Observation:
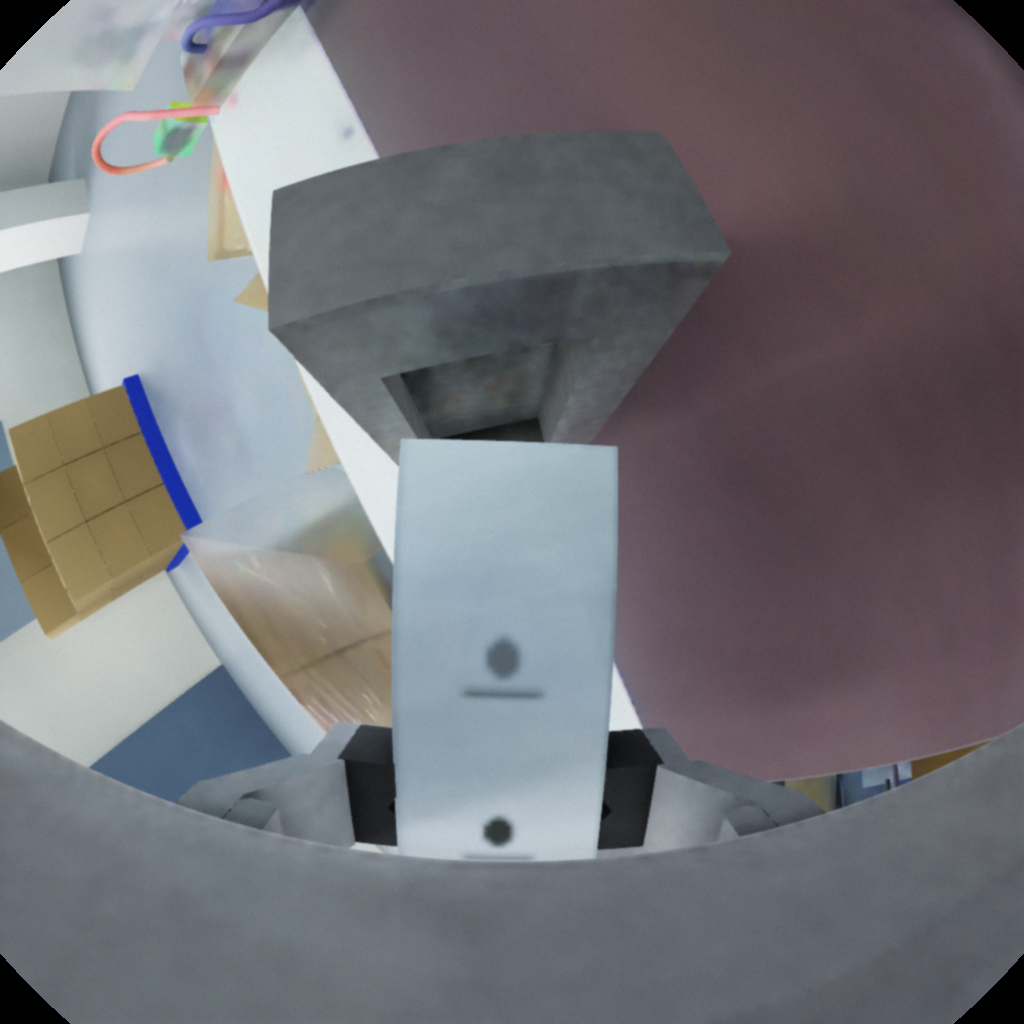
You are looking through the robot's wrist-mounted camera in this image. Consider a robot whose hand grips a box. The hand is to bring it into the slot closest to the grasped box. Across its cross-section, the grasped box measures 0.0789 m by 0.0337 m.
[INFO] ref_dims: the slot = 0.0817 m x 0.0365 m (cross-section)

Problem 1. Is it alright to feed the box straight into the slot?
Not yet. Tilt the box's rear end 14 degrees right, pivoting on its leading end. Shift the box 2.1 mm away from the camera. Then push it straight in.
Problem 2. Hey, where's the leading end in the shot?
[505, 484]
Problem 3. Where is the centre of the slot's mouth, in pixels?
[491, 426]
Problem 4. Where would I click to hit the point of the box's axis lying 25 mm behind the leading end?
[502, 590]
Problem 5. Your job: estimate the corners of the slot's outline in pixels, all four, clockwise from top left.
[380, 378], [595, 335], [546, 450], [439, 473]
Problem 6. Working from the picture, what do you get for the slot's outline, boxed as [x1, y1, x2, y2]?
[380, 335, 595, 473]
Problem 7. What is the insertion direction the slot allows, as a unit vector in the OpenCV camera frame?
[-0.22, -0.97, 0.10]
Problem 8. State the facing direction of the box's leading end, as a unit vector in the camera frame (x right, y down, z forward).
[0.03, -0.99, 0.11]
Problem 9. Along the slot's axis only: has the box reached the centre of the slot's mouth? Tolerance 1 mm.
No
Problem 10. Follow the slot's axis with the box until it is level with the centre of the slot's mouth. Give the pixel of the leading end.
[491, 423]
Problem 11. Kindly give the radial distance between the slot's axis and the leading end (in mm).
2.1
